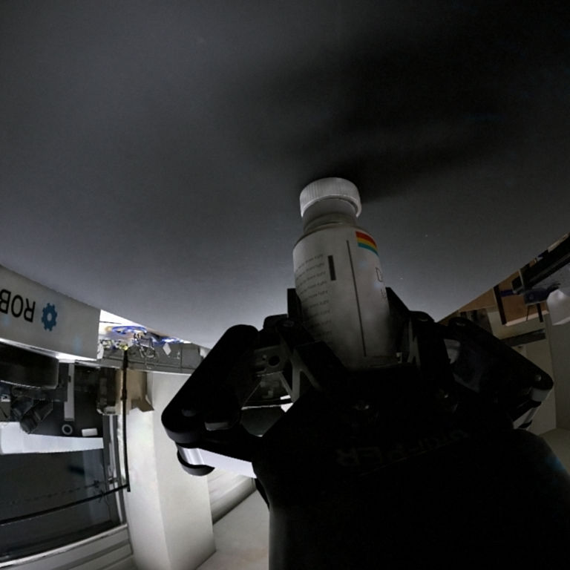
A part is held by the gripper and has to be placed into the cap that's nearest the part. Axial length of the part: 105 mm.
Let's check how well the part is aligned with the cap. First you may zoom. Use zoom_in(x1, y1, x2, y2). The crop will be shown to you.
zoom_in(180, 140, 430, 390)
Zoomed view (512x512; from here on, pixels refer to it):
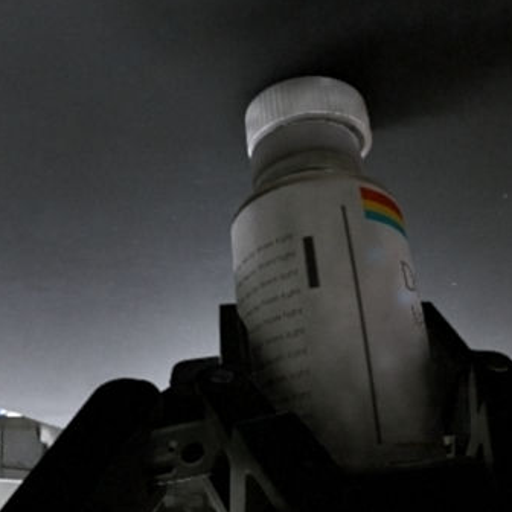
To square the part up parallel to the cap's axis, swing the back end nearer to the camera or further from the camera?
Further
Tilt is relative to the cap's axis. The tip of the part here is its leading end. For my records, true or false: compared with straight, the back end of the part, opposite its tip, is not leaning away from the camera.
True
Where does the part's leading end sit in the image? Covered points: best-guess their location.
[305, 156]
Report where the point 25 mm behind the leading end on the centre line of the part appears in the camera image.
[316, 223]
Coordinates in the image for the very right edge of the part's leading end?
[359, 148]
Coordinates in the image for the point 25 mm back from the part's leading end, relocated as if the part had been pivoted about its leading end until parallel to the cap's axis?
[315, 227]
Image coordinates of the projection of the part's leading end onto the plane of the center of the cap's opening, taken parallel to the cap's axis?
[304, 149]
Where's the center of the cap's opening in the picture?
[310, 149]
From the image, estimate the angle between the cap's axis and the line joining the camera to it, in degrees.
58
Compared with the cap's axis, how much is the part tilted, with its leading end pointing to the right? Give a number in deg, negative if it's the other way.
-1
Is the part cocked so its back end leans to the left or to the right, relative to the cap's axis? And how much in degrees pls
1 degree right
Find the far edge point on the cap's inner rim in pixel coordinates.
[314, 175]
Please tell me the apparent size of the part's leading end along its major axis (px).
110
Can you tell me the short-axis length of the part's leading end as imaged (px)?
66
